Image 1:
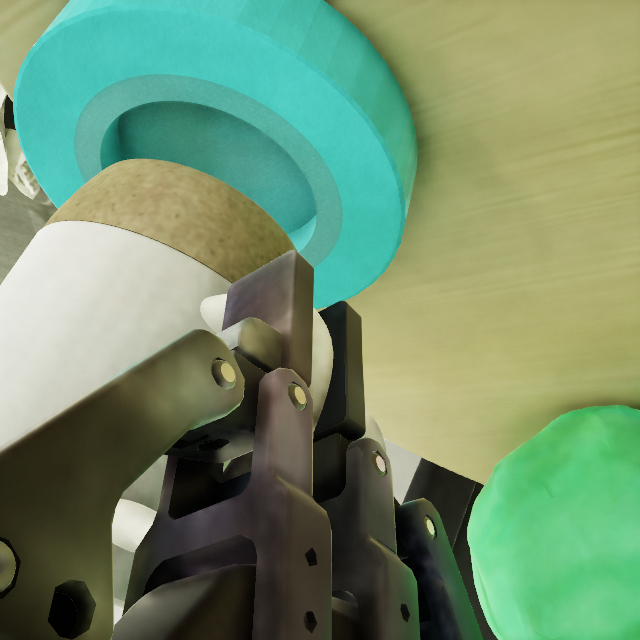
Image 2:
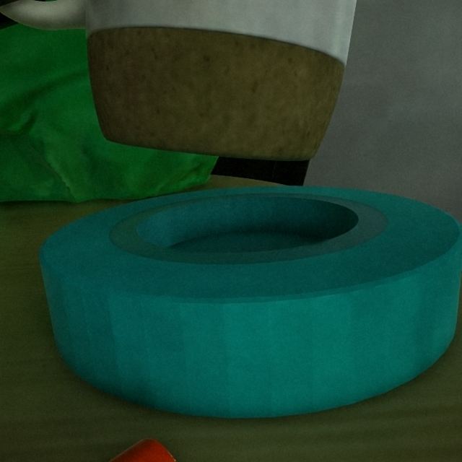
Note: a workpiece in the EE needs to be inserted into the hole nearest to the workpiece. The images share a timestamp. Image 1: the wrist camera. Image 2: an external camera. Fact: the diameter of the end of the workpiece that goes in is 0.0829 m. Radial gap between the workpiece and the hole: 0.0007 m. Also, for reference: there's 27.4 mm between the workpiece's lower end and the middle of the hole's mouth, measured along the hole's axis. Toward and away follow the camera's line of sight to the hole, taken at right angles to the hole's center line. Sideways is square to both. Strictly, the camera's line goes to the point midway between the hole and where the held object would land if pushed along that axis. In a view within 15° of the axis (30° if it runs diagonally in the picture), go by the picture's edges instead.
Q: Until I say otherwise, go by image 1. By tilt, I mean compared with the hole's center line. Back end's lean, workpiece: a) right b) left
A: b

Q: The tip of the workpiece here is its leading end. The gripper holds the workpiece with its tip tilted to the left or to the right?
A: The tip is tilted to the right.

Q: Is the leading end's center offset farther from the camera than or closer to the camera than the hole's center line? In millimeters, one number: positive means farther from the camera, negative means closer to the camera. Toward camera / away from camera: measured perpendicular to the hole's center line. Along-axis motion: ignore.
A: -12

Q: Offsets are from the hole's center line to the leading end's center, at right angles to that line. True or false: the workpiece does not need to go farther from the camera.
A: False

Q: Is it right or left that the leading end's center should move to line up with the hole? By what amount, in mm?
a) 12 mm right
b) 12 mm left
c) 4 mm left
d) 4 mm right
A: c

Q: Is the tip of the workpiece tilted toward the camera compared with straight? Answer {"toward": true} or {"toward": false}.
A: {"toward": true}

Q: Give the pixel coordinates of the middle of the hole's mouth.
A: (208, 195)

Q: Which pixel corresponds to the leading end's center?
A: (202, 235)

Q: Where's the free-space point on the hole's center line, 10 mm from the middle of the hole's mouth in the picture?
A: (199, 214)

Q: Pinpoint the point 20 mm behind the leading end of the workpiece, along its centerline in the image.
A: (176, 282)

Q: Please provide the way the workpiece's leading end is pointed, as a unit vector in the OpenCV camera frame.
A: [0.34, -0.83, 0.44]

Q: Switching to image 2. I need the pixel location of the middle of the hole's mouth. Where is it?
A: (246, 217)

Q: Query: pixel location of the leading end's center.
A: (210, 149)

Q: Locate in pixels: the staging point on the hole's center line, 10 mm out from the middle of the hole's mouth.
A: (244, 192)

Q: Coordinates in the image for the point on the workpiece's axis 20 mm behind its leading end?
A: (215, 92)

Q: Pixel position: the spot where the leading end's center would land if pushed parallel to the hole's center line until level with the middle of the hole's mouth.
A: (215, 222)

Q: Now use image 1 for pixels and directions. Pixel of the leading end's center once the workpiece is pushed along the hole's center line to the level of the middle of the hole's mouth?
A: (226, 180)
